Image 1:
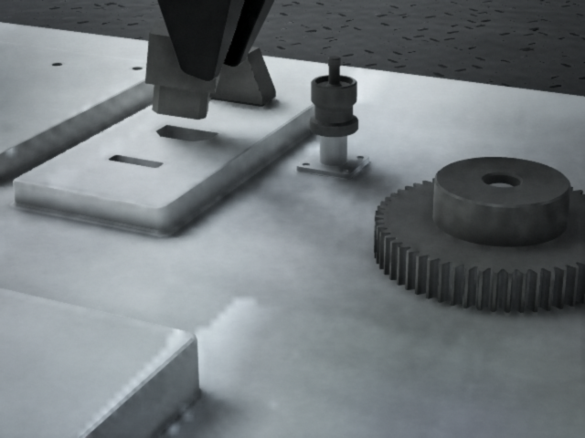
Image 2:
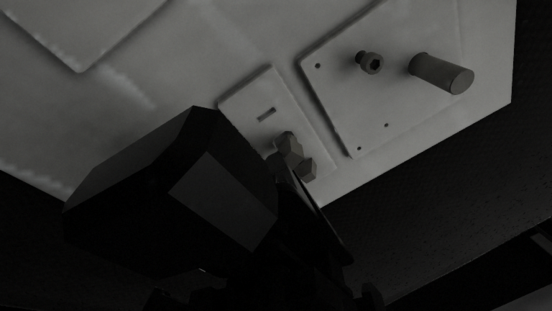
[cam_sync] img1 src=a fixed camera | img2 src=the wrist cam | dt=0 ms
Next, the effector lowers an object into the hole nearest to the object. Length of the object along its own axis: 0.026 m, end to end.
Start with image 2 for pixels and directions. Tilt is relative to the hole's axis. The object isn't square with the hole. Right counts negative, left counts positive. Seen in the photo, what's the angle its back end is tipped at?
9°

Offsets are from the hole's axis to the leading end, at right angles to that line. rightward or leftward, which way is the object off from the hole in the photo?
rightward
